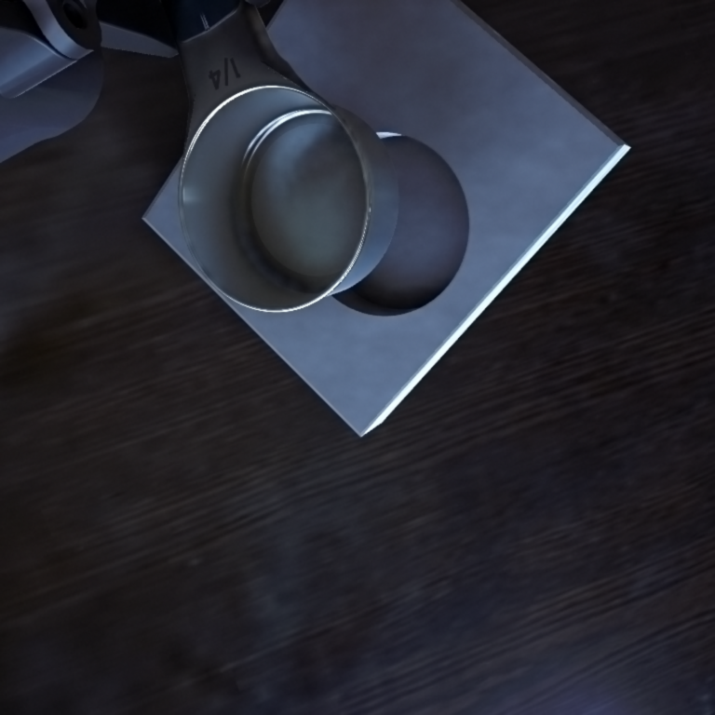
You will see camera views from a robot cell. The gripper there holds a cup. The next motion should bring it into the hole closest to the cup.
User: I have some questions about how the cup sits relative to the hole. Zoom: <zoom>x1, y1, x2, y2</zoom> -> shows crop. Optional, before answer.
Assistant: <zoom>110, 0, 540, 430</zoom>
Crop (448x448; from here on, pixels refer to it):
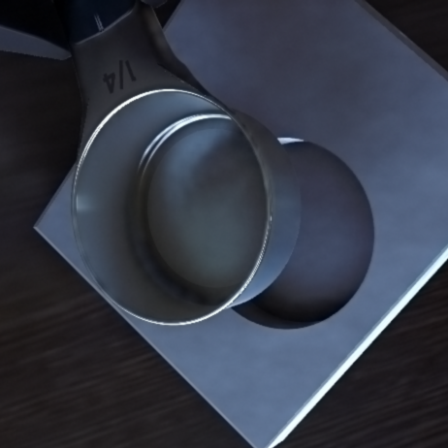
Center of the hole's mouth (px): (282, 235)
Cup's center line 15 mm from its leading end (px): (186, 208)
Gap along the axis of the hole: 28 mm
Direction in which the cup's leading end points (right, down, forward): [0.45, -0.15, 0.88]
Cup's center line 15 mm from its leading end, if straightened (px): (190, 210)
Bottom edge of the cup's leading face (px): (220, 306)
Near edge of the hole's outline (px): (374, 229)
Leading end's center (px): (214, 209)
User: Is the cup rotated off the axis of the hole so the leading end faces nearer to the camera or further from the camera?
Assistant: Nearer
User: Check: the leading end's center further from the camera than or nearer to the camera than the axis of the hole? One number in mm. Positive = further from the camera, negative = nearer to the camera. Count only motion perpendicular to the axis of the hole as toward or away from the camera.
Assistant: +9
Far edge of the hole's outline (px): (197, 240)
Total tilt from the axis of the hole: 4 deg
